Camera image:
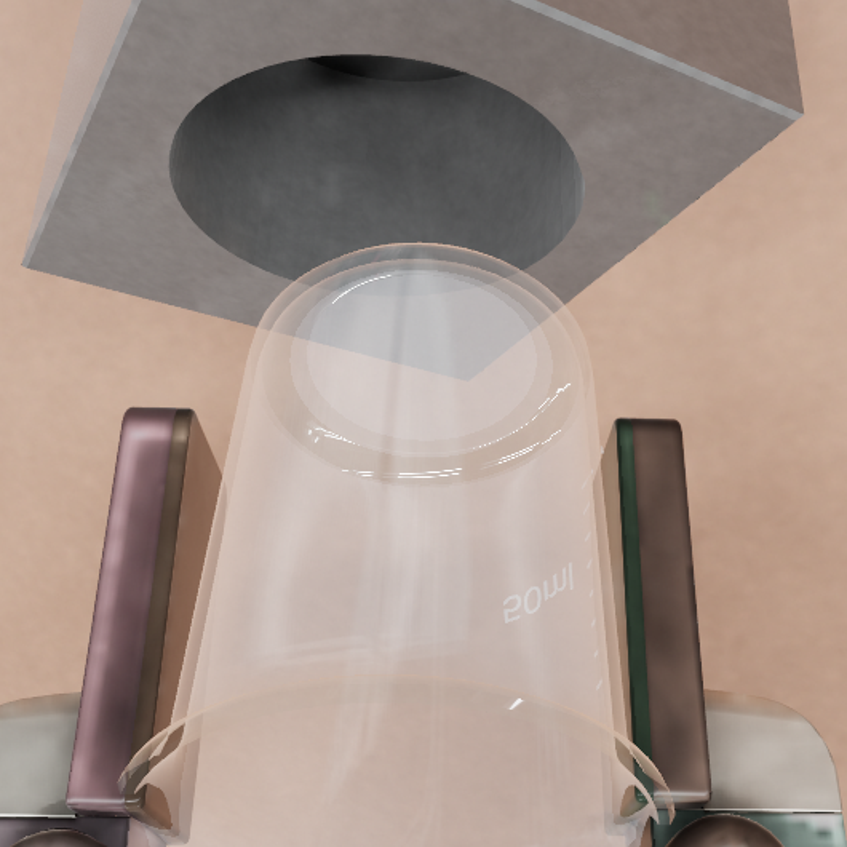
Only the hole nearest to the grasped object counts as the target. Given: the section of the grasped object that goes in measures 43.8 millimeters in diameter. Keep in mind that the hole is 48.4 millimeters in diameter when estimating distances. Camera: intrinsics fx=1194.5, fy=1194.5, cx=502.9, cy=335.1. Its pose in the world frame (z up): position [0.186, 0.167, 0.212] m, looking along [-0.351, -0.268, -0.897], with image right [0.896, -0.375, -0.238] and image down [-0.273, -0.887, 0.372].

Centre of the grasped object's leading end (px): [422, 360]
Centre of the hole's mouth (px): [379, 194]
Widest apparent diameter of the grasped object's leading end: 318 px
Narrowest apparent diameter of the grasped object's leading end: 228 px
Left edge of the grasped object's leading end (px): [262, 349]
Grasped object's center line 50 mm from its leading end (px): [402, 712]
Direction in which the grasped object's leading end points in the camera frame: [-0.01, -0.68, 0.73]
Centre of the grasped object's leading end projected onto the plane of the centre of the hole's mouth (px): [426, 285]
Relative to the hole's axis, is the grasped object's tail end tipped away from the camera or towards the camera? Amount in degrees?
Towards, 19°
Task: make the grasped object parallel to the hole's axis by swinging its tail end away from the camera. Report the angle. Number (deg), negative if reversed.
19
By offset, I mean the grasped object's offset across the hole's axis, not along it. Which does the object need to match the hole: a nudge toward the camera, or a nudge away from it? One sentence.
It needs a nudge toward the camera.
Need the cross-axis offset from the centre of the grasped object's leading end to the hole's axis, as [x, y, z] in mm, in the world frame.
[5.3, 15.5, 13.9]
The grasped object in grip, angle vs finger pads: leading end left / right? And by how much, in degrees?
Right, 1°
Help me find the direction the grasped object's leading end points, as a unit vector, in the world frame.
[-0.08, 0.41, -0.91]
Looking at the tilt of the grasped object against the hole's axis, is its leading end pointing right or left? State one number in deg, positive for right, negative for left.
1
